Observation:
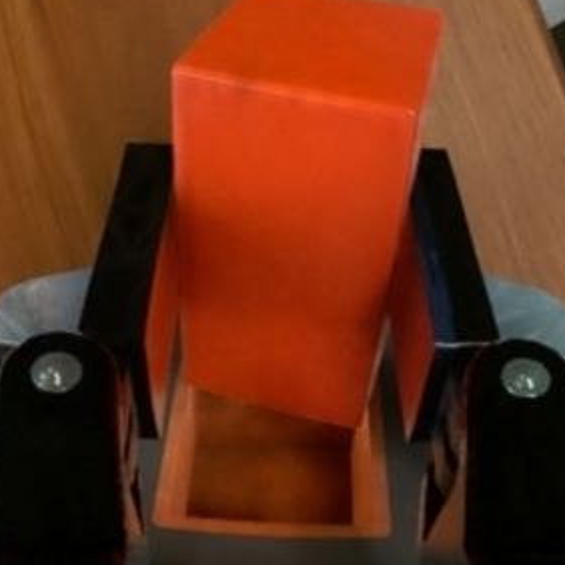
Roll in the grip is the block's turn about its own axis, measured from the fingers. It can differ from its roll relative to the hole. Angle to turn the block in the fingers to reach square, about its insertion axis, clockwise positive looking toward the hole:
-17.5°
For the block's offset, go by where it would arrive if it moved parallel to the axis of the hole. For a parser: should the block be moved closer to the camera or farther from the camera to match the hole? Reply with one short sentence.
It should be moved closer to the camera.
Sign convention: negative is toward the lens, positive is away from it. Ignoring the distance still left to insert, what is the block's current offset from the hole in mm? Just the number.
14.0
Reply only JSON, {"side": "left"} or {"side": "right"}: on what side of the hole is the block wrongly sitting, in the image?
{"side": "right"}
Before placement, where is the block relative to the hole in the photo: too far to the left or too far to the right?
It's too far to the right.
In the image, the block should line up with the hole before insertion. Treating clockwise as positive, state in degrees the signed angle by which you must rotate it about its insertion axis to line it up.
-15.3°
